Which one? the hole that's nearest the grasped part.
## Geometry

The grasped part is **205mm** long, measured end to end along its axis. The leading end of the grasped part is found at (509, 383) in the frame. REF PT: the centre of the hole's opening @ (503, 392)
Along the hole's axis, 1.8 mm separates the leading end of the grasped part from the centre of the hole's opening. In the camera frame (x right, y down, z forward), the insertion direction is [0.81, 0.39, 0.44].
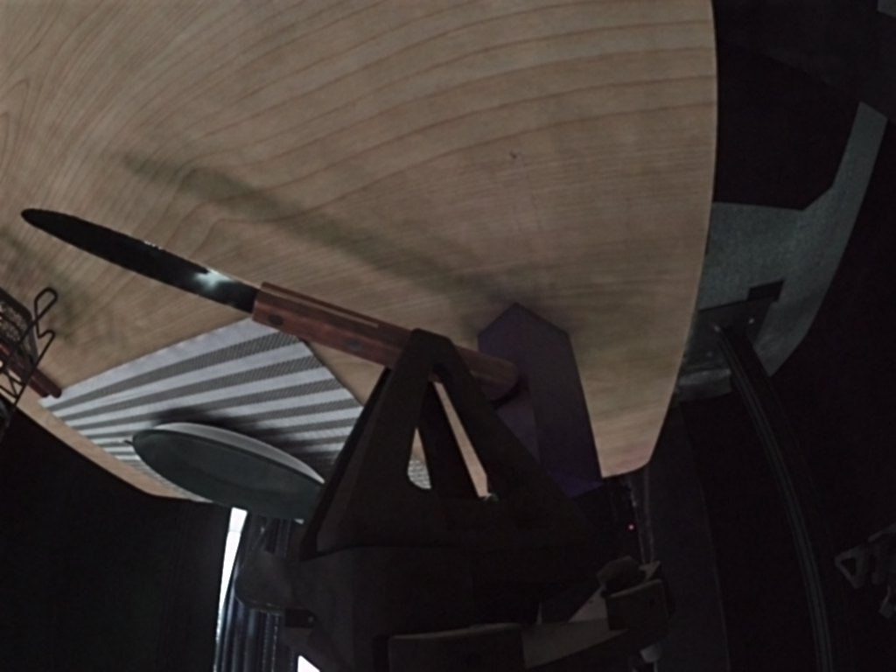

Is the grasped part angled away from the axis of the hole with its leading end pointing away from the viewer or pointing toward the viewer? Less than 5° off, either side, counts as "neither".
neither

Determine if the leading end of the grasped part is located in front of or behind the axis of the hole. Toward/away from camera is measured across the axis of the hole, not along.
in front

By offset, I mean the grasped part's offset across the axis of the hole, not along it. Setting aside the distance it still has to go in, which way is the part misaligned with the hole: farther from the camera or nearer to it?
Nearer

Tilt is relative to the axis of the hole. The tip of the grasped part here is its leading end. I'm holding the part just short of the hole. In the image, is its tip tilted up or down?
Up

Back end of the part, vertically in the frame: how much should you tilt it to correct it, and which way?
5.0°, up

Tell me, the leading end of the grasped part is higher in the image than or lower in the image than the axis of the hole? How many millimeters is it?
higher, 4 mm

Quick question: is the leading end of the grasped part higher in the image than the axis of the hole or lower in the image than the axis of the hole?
higher
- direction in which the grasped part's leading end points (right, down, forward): [0.87, 0.31, 0.39]
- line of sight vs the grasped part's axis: 56.5°
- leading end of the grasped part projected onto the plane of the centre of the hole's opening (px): (512, 385)
